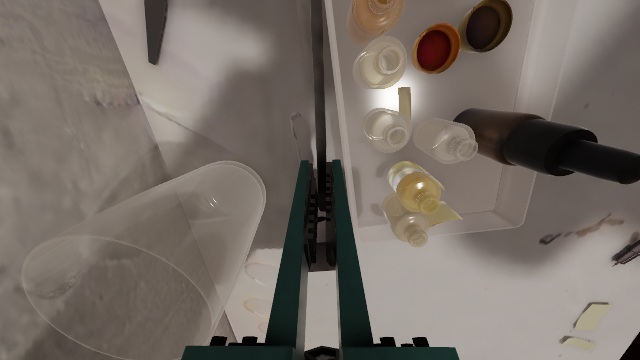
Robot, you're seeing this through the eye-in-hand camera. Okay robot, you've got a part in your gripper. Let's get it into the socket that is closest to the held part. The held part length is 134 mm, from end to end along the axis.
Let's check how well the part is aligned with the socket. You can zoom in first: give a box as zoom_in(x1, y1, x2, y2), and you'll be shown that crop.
zoom_in(280, 140, 380, 240)
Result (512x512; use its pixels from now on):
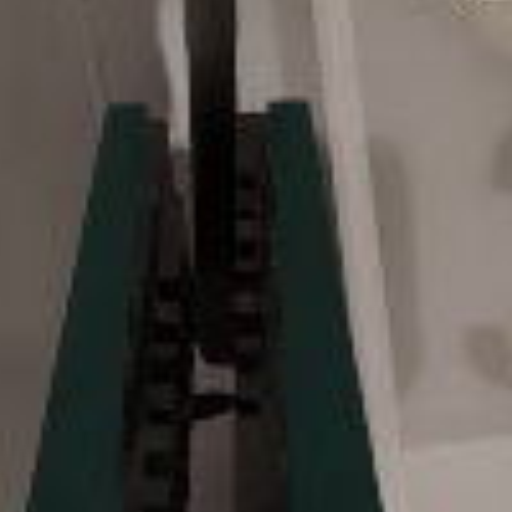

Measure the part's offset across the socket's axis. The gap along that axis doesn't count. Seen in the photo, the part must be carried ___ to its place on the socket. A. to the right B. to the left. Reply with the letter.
B

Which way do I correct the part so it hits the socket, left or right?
left

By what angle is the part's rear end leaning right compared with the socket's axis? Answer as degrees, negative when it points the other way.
7
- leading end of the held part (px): (222, 364)
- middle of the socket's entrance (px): (197, 406)
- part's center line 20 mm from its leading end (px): (217, 210)
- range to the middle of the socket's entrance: 13.7 cm
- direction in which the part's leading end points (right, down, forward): [0.04, 0.92, 0.38]
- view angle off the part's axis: 59°
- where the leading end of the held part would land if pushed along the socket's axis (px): (230, 412)
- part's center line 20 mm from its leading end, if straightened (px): (196, 212)
